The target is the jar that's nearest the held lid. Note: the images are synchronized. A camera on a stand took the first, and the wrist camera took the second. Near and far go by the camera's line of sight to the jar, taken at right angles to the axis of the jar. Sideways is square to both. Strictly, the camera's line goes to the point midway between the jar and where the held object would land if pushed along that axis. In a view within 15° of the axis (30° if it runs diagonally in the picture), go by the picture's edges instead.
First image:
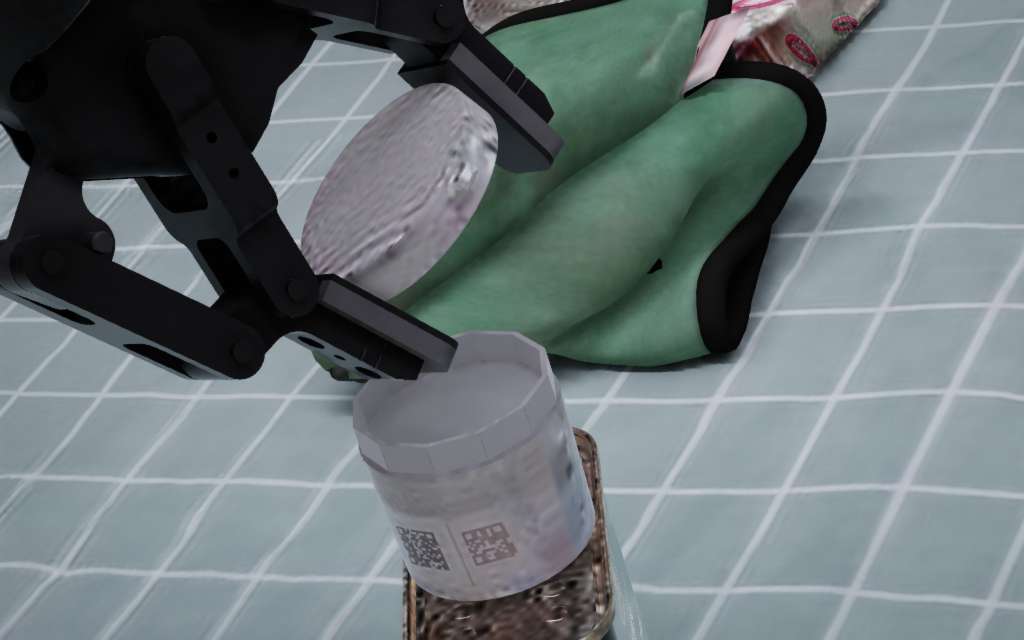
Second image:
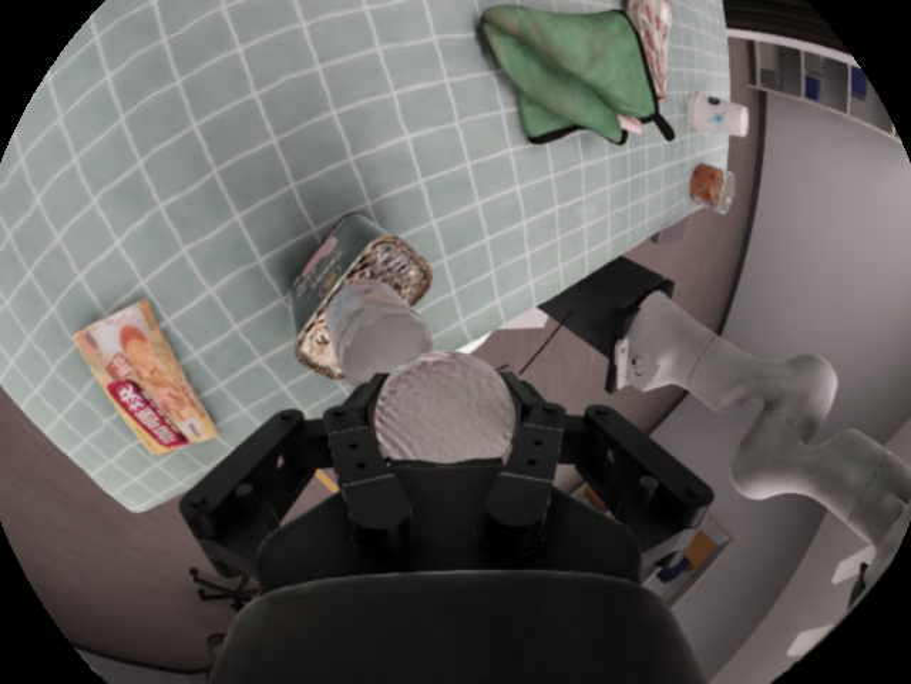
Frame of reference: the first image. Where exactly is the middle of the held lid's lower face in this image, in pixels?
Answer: (414, 206)
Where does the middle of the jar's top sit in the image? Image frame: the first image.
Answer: (449, 387)
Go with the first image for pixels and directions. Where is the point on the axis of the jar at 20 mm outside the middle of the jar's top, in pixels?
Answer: (424, 316)
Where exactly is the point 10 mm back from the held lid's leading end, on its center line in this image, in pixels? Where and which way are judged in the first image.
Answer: (382, 182)
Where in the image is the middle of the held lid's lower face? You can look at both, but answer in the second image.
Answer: (444, 412)
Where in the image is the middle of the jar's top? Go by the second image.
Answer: (389, 357)
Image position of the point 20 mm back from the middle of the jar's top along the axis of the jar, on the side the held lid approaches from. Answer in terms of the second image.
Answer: (404, 381)
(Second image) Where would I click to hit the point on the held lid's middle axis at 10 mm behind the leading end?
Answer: (445, 426)
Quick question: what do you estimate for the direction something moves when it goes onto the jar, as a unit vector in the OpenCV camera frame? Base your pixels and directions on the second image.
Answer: [-0.48, -0.51, 0.71]
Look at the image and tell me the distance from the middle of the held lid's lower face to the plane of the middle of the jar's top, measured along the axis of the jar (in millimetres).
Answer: 45 mm
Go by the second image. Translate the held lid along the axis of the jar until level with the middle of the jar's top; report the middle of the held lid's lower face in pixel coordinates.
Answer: (402, 353)
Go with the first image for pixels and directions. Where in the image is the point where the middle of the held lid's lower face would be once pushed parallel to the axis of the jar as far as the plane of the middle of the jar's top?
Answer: (469, 370)
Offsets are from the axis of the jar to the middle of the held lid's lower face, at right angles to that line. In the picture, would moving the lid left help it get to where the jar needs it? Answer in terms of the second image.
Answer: Yes
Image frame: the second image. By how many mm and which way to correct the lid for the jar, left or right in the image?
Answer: 7 mm left
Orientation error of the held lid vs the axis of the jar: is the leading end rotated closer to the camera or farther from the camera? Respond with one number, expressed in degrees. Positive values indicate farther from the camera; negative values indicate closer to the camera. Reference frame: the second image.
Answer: 26
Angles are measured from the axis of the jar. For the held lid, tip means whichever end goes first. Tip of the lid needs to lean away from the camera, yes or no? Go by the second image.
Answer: No
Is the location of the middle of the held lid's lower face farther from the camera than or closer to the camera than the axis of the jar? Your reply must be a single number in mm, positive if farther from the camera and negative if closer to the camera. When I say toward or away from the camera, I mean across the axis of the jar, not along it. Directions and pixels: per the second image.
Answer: 3
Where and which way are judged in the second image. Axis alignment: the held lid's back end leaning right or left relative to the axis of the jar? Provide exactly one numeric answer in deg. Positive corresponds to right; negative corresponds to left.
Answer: -18
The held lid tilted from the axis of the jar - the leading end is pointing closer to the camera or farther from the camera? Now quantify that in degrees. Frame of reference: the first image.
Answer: farther, 4°
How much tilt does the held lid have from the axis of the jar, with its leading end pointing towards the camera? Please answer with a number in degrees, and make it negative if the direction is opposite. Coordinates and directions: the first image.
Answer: -4
